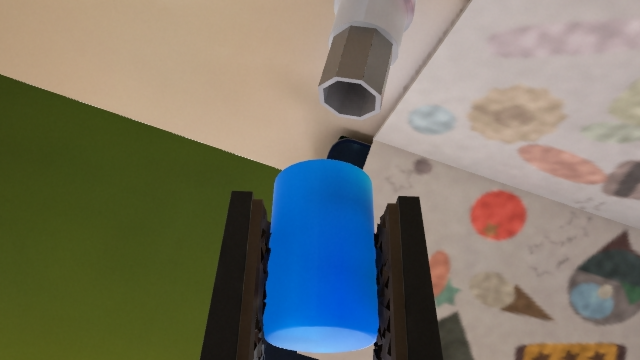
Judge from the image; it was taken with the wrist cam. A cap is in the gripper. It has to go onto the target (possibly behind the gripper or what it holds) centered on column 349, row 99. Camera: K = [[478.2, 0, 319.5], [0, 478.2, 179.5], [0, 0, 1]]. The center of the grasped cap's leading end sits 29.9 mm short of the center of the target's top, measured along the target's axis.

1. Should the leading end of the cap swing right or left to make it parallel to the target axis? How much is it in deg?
right, 12.0°

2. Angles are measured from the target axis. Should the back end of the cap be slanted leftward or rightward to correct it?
It should be slanted leftward.

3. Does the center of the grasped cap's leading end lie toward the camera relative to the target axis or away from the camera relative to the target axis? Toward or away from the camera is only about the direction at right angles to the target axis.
toward

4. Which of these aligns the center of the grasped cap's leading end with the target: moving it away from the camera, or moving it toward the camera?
away

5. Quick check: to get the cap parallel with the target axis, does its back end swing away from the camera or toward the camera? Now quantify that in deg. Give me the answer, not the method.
away, 5.8°

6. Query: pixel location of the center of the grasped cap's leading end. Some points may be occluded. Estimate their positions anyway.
(323, 186)

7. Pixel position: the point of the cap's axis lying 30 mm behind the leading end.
(321, 306)

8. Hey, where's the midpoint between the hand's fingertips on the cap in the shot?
(323, 223)

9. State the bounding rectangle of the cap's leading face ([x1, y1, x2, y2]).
[274, 158, 371, 209]

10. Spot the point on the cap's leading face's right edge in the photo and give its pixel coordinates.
(371, 190)

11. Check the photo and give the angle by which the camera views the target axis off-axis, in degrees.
52.8°

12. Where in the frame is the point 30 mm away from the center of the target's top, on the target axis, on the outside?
(324, 192)

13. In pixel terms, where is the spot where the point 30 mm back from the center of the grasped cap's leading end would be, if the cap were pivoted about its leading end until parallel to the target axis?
(291, 305)

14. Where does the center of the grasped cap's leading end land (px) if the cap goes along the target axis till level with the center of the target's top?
(348, 92)
